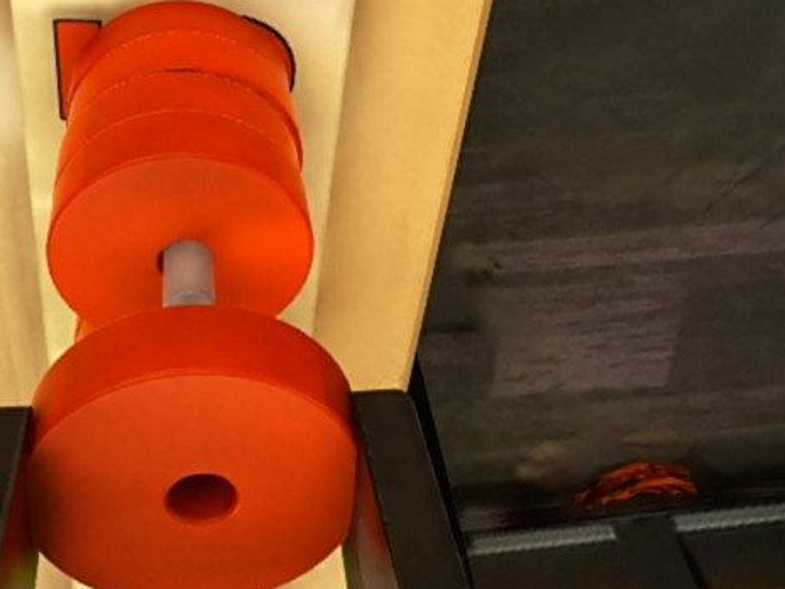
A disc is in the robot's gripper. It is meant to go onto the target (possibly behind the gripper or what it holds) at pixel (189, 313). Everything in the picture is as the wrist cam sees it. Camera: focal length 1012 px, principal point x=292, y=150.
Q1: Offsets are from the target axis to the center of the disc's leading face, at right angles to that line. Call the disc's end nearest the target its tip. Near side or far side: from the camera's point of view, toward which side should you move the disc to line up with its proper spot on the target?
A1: Far side
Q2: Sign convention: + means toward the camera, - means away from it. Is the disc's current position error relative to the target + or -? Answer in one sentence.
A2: The error is +.
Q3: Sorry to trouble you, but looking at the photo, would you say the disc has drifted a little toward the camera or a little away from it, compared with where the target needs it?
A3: toward
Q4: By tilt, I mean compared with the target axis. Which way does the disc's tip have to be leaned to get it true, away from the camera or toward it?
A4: Toward
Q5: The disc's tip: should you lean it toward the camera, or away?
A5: toward
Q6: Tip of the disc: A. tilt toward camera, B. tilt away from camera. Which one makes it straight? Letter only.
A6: A
